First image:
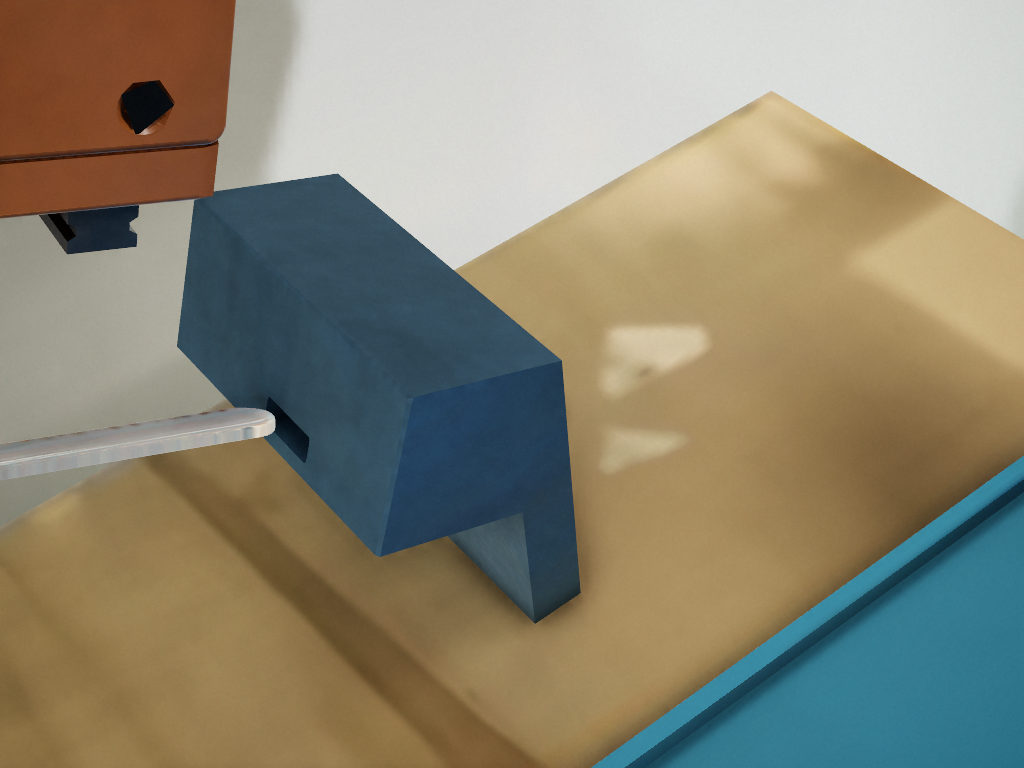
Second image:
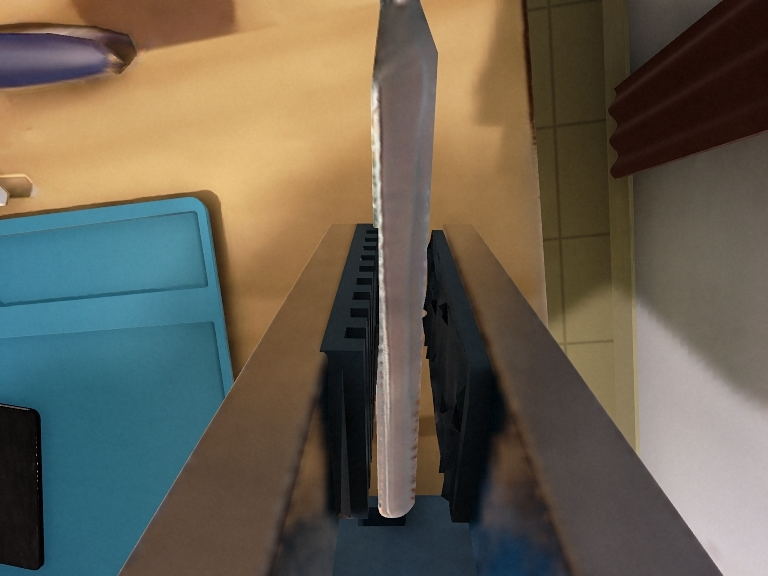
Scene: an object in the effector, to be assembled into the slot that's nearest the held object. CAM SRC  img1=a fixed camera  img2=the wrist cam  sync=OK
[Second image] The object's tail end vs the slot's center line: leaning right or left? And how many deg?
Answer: Right, 7°
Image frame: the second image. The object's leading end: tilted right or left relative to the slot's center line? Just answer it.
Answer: Left
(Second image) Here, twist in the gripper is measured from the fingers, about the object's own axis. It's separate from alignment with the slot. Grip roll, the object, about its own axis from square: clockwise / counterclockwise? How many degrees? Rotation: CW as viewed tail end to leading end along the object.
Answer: Counterclockwise, 12°
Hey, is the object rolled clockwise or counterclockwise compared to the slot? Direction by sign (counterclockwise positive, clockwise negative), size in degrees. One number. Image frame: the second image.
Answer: 14
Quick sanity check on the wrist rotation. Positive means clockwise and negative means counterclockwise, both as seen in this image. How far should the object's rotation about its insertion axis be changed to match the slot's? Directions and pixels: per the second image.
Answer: 14°
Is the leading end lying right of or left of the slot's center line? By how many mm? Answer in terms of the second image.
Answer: Right, 3.6 mm
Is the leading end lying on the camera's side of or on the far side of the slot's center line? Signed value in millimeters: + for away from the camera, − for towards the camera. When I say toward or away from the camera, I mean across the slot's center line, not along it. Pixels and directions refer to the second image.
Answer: -0.8
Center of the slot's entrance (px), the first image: [286, 429]
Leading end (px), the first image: [273, 418]
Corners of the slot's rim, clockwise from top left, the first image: [268, 395], [310, 438], [305, 464], [264, 421]
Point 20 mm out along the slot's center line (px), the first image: [180, 456]
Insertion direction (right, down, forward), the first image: [0.77, -0.20, 0.60]
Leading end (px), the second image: [395, 515]
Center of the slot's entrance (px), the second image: [381, 516]
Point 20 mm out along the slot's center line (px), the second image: [371, 467]
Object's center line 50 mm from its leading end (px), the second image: [397, 369]
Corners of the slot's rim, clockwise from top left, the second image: [359, 507], [405, 506], [405, 525], [356, 526]
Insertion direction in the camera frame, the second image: [0.13, 0.88, 0.45]
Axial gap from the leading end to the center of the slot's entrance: 0.3 mm
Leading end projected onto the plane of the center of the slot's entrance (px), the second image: [395, 515]
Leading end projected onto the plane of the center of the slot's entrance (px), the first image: [275, 418]
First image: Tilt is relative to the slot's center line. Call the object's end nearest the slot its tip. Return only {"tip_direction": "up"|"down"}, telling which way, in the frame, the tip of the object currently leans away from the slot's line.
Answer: {"tip_direction": "down"}
